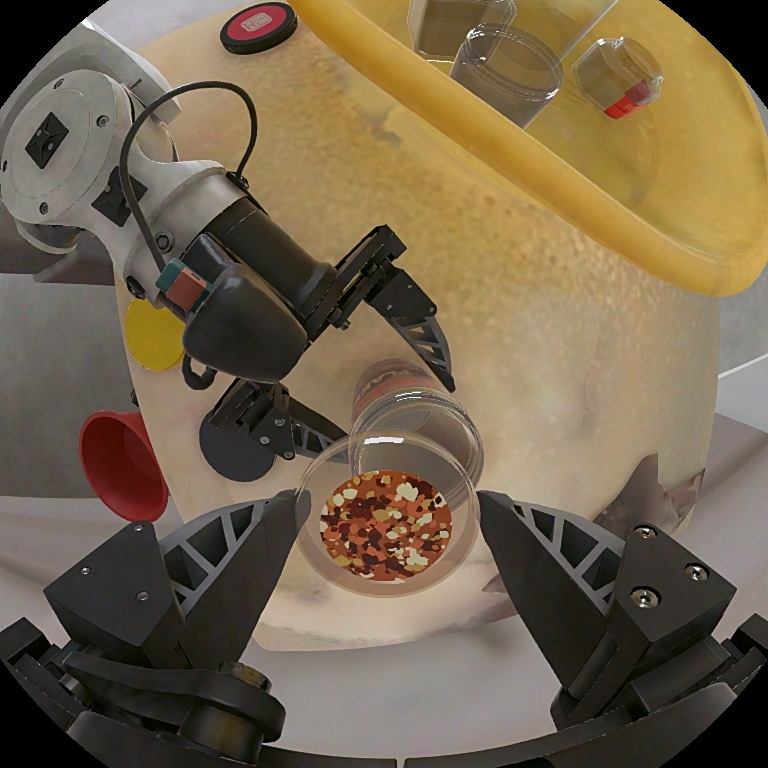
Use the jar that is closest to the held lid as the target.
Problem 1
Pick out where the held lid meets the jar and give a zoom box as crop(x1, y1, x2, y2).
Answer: crop(170, 320, 540, 690)
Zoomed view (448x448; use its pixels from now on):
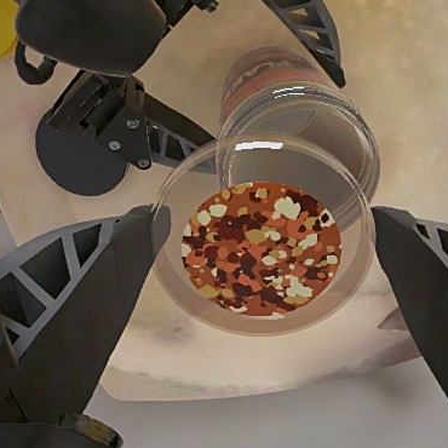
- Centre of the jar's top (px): (304, 182)
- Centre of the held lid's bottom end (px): (261, 235)
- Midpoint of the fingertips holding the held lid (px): (261, 240)
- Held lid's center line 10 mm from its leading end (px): (261, 251)
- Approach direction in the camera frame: [-0.06, -0.21, 0.98]
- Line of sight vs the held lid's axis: 28.1 degrees
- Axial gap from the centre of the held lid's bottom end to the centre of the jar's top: 25 mm
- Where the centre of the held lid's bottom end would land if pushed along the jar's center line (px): (256, 195)
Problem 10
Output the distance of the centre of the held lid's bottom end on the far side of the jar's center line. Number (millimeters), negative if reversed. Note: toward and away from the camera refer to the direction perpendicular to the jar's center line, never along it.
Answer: 1
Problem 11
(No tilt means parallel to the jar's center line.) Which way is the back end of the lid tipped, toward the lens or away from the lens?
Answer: Toward the lens
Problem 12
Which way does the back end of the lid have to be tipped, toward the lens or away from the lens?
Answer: Away from the lens
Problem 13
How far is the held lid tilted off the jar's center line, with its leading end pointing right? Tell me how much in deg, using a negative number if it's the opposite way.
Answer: 1.8
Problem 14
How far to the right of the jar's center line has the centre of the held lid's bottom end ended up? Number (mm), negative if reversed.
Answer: -18
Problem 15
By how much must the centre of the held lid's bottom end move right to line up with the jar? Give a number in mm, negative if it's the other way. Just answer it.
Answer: 18
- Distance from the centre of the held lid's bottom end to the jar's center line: 18 mm
